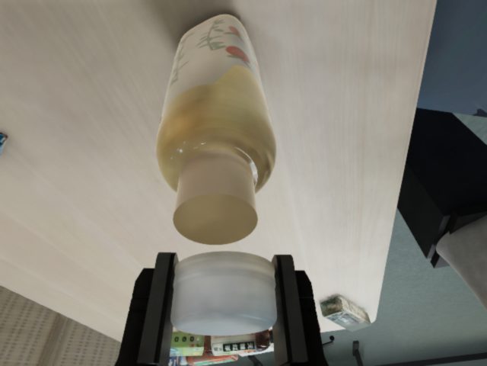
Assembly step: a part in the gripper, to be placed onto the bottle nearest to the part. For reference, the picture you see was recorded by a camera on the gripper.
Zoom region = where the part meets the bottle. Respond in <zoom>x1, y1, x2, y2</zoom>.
<zoom>90, 126, 330, 366</zoom>
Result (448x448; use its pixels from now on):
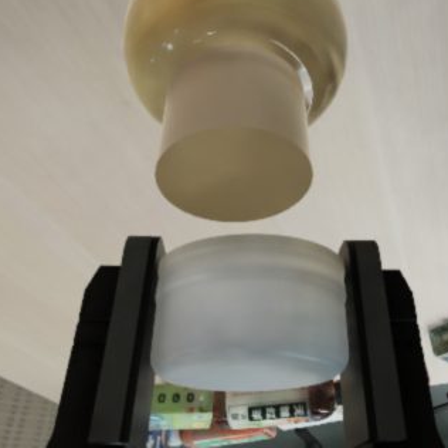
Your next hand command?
Swing the part's back end 8 degrees toward the camera, pivoting on its leading end. Shift the part 3.9 mm left and 13.1 mm toward the camera. Then push it straight on.
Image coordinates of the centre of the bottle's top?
(234, 179)
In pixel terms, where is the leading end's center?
(252, 270)
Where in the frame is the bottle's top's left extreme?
(154, 180)
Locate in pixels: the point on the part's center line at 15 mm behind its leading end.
(251, 343)
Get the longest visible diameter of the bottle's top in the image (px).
159 px
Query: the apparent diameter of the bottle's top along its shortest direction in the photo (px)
96 px
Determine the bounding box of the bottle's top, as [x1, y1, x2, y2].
[154, 126, 313, 222]
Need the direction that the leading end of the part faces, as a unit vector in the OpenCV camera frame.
[-0.03, -0.80, 0.60]
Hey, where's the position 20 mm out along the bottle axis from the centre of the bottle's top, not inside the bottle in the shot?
(233, 261)
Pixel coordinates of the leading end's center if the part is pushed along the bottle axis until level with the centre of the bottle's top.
(251, 212)
